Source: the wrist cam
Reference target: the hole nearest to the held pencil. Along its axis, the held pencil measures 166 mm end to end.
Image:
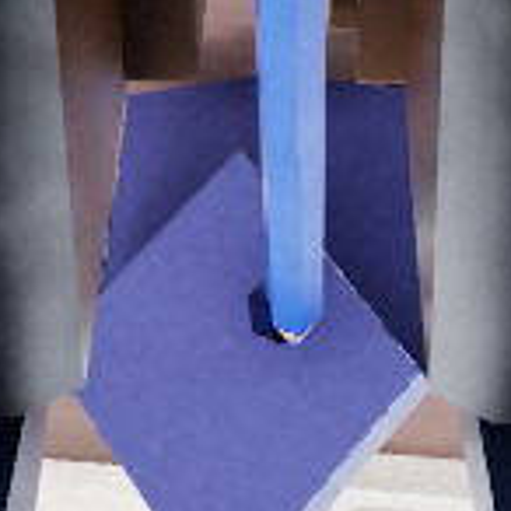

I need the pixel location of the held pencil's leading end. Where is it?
x=295, y=342
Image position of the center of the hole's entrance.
x=275, y=308
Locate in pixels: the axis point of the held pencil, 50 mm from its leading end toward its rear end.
x=292, y=165
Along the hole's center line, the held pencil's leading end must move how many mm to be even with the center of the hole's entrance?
Unclear when looking along the axis: roughly 0 to 6 mm. A side view would settle it.
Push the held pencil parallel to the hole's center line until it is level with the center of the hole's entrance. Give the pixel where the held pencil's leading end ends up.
x=296, y=343
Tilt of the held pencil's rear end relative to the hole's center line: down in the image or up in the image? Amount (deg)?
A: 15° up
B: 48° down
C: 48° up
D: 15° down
A
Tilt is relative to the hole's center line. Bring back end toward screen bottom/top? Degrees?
Toward screen bottom, 15°
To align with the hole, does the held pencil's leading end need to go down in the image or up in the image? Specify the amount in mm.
Up, 4.1 mm
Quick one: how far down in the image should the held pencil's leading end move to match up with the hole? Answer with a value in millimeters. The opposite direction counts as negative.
-4.1
